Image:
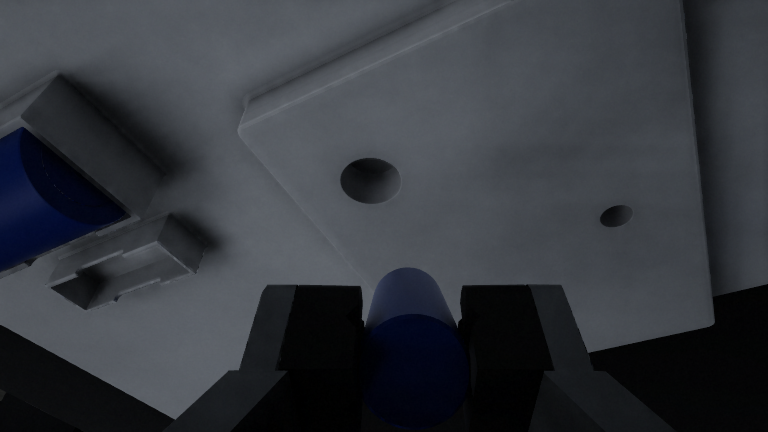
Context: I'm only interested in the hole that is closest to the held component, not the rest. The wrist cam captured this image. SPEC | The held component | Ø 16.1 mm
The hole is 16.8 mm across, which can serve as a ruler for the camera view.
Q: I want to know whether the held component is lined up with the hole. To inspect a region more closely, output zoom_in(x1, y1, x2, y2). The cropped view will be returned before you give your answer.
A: zoom_in(240, 12, 660, 432)
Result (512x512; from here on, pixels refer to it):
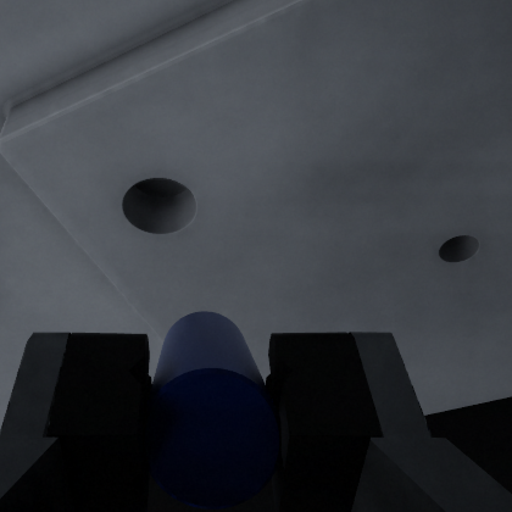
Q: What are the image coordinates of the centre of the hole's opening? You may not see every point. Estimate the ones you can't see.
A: [159, 207]
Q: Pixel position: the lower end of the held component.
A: [204, 353]
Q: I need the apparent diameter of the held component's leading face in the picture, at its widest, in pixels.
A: 85 px
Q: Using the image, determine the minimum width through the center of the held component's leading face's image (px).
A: 83 px
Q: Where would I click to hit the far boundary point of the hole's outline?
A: [160, 234]
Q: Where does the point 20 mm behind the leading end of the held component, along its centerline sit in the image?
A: [206, 378]
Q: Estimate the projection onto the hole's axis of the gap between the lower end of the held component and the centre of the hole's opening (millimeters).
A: 37 mm
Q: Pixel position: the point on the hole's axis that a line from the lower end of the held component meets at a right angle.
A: [152, 338]
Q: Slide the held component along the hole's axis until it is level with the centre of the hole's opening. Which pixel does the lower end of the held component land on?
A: [202, 221]
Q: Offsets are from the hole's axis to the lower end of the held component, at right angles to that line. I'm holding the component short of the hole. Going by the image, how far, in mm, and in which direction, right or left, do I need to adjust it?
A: 10 mm, left
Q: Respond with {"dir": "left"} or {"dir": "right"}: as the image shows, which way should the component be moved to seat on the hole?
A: {"dir": "left"}
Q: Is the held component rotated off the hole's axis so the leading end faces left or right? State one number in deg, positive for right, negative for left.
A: 1.2
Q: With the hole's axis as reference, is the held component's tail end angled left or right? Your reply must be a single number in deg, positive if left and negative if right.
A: 1.2
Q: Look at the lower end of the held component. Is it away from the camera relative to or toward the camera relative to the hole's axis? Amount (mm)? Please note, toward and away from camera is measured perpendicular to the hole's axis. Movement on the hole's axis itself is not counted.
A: away, 4 mm
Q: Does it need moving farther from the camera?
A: No.
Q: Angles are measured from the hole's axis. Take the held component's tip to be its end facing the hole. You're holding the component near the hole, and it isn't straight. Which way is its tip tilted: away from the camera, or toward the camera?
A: away
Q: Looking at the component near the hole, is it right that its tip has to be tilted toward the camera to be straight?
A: Yes
